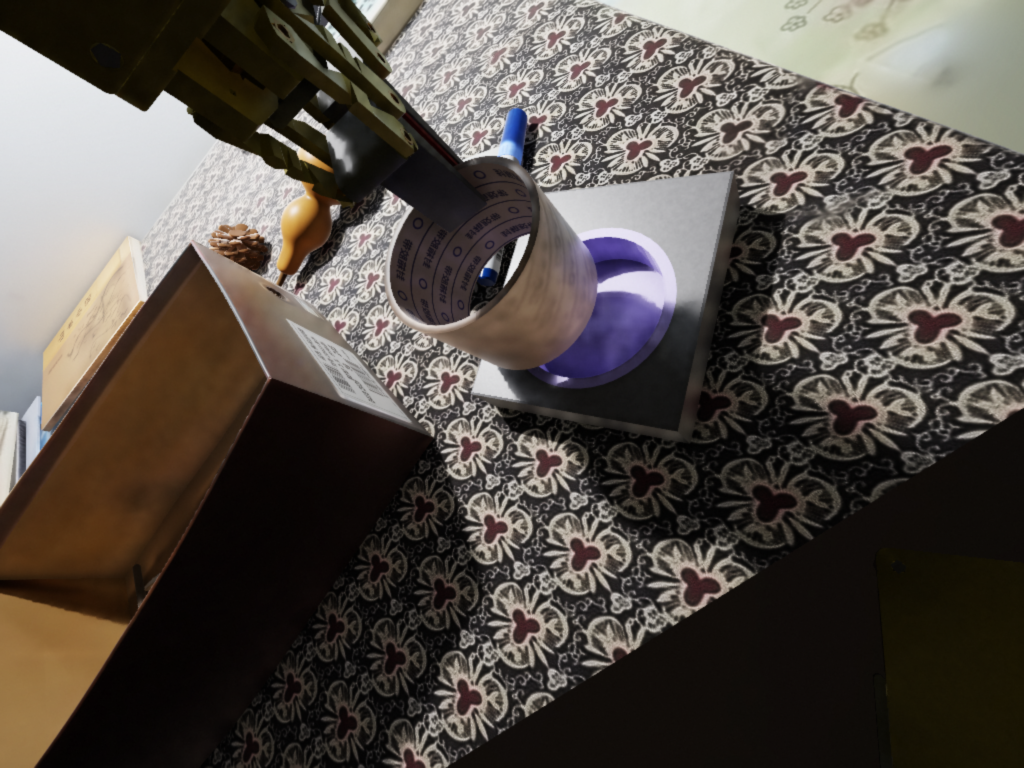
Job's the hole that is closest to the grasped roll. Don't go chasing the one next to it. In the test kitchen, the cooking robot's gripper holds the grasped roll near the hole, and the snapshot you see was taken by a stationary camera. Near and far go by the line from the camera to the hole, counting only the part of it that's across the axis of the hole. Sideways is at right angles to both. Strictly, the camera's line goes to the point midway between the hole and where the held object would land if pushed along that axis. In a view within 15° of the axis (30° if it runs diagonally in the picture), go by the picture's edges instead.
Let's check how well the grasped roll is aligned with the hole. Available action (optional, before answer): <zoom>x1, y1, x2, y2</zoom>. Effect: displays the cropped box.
<zoom>350, 60, 790, 500</zoom>
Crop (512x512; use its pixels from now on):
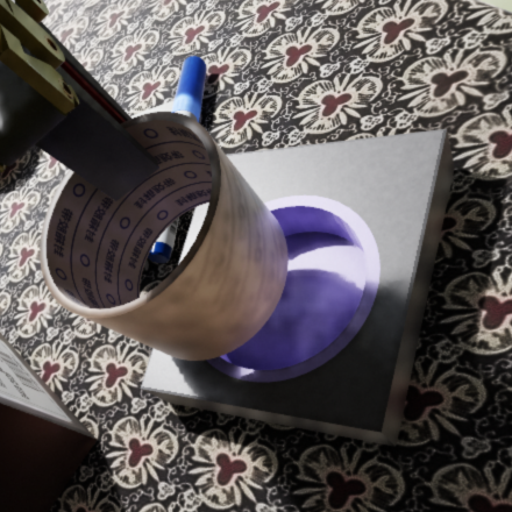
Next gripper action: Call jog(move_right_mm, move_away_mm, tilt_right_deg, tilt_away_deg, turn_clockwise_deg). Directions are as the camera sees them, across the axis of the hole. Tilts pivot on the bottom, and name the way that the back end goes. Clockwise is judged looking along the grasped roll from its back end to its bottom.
jog(18.7, -19.6, 3, 4, 0)
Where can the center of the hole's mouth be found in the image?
(274, 285)
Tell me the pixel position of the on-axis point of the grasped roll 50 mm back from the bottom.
(140, 226)
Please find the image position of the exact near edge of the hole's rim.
(332, 342)
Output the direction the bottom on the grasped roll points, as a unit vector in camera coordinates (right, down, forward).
[0.51, 0.21, 0.83]
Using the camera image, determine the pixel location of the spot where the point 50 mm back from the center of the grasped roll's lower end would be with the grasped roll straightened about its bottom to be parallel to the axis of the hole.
(141, 215)
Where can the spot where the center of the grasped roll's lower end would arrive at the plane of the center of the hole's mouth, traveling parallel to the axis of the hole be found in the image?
(221, 290)
